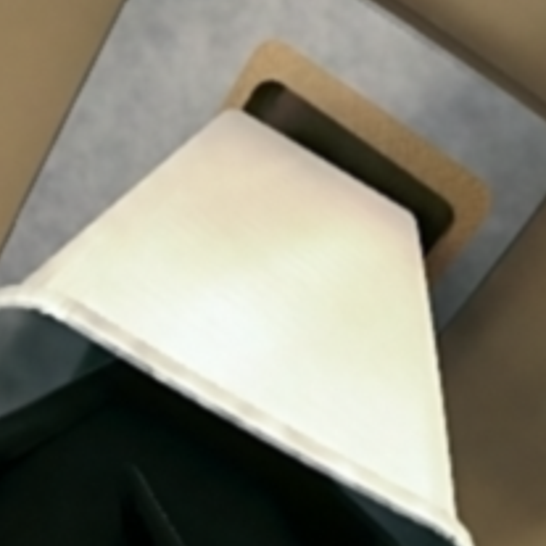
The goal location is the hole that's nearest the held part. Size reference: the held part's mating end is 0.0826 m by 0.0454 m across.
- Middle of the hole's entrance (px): (254, 299)
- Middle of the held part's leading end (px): (225, 316)
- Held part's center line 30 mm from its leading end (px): (192, 392)
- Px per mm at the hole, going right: 4.4
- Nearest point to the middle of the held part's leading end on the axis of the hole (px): (241, 312)
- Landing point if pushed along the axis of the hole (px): (239, 304)
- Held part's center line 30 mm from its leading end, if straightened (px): (162, 374)
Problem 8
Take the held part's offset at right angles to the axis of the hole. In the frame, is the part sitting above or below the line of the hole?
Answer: Below
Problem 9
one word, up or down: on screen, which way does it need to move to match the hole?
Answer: up
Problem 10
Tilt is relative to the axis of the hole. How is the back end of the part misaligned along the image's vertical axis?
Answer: Tilted down
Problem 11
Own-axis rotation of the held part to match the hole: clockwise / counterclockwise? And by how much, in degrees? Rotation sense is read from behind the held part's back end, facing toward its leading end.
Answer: Clockwise, 1°
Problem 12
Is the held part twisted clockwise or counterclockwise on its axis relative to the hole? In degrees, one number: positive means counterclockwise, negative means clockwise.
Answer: 1
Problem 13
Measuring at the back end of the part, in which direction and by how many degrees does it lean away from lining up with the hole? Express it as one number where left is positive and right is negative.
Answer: -11°
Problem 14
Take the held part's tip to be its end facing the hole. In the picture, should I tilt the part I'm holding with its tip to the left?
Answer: No
